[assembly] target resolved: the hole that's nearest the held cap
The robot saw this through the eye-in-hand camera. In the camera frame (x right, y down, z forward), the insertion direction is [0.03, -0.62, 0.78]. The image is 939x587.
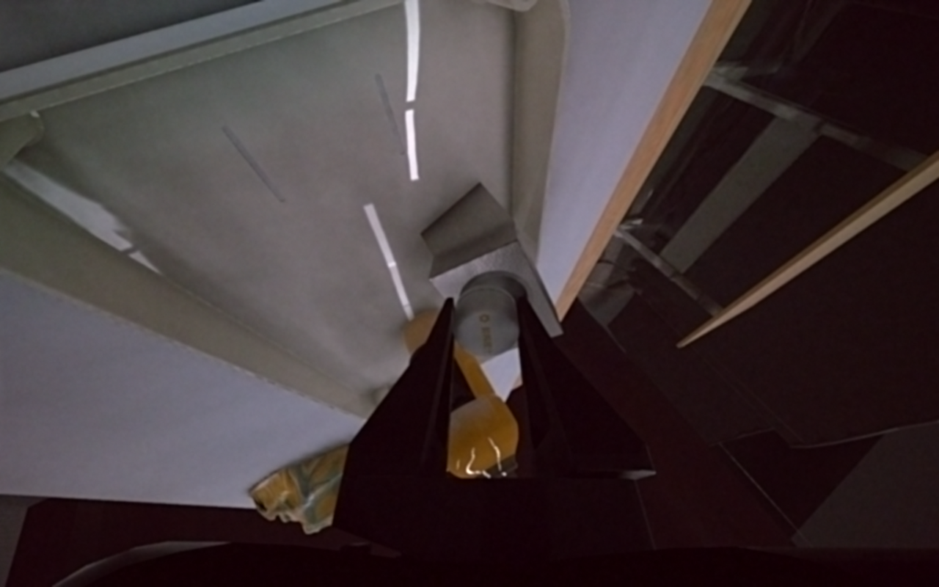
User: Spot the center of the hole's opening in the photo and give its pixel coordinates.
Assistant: (495, 301)

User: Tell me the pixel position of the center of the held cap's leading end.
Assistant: (485, 310)

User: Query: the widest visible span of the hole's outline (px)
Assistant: 64

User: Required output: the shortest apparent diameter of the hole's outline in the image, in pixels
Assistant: 49

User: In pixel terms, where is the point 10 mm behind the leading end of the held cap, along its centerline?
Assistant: (485, 322)

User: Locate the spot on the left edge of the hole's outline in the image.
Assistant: (464, 302)

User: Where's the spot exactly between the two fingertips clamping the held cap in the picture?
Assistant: (486, 304)

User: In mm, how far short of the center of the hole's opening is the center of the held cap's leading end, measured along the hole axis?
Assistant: 16.4 mm

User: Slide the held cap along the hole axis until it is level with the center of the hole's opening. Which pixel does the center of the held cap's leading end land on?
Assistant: (484, 290)

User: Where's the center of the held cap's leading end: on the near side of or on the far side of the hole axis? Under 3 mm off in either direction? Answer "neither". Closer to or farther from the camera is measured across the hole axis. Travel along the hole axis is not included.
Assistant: near side

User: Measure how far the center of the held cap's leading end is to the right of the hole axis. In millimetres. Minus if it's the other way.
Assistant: -5.9

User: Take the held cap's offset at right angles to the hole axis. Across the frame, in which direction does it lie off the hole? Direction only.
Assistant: left

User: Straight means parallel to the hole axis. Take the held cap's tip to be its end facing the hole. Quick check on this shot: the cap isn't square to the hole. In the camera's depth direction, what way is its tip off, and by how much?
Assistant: Away from the camera, 6°

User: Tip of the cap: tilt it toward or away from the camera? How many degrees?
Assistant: Toward, 6°

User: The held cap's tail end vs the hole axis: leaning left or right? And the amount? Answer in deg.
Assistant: 1° right

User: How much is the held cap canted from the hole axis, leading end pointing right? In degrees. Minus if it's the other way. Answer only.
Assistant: -1
